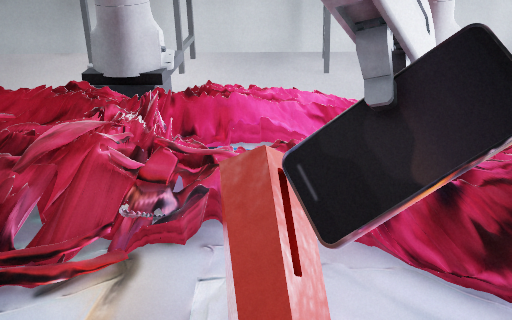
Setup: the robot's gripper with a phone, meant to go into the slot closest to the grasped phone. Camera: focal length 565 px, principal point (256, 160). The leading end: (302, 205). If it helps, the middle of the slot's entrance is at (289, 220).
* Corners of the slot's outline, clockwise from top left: (277, 166), (285, 170), (302, 277), (294, 276)
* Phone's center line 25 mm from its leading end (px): (332, 185)
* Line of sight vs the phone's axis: 75°
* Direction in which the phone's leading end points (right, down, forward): [-0.79, 0.55, 0.28]
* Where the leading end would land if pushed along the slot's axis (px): (279, 212)

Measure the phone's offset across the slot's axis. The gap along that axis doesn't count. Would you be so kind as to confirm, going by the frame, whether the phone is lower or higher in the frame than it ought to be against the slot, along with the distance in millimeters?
Higher, 8 mm

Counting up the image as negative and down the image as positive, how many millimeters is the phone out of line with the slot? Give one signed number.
-8 mm

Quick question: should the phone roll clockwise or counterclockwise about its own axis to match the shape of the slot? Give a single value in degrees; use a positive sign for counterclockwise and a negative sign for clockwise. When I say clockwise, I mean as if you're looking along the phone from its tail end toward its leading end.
-1

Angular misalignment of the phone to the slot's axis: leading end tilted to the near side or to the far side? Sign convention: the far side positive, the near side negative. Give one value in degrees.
-10

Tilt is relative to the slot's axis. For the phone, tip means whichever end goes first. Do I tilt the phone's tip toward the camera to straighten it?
No.

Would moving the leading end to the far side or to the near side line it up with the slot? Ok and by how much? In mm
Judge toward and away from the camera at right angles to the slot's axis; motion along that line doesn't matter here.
11 mm to the far side

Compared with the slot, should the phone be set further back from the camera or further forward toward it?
Further back
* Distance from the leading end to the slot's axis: 13 mm
